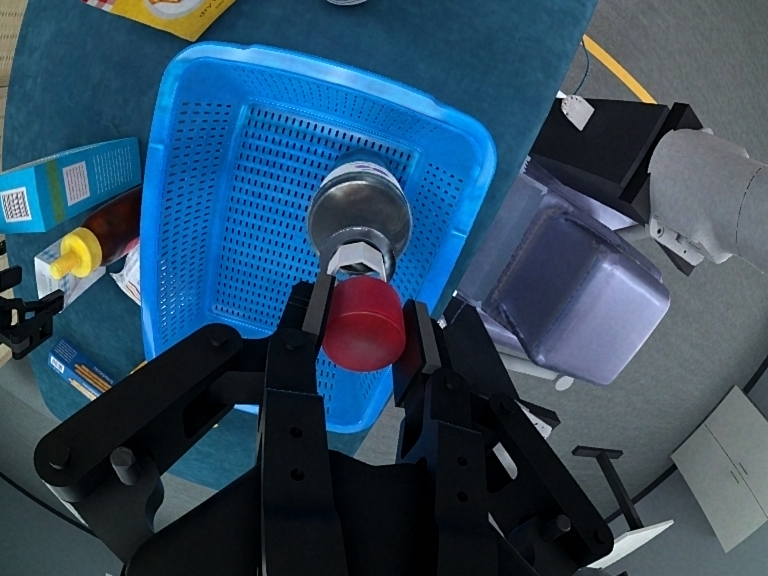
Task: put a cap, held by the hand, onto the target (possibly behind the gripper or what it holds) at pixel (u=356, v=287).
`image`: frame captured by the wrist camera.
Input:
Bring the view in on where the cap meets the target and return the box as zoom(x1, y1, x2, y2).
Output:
zoom(280, 220, 420, 360)
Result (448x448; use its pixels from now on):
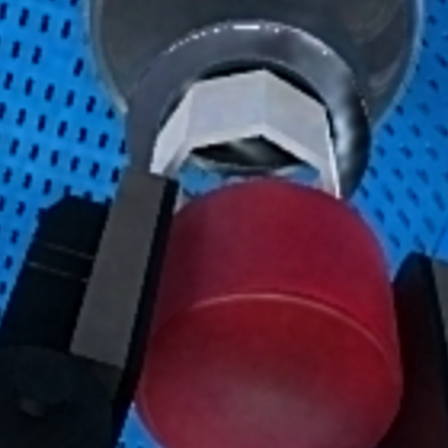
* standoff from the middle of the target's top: 3.5 mm
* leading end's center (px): [267, 284]
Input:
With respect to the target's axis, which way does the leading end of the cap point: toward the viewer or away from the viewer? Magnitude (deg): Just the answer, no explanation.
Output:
4 deg toward
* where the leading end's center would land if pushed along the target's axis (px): [267, 268]
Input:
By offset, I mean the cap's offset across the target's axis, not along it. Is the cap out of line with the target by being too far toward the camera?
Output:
No
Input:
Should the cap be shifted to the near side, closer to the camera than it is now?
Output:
Yes
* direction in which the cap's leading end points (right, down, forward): [-0.04, -0.54, 0.84]
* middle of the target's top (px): [244, 214]
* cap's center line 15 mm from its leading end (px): [266, 364]
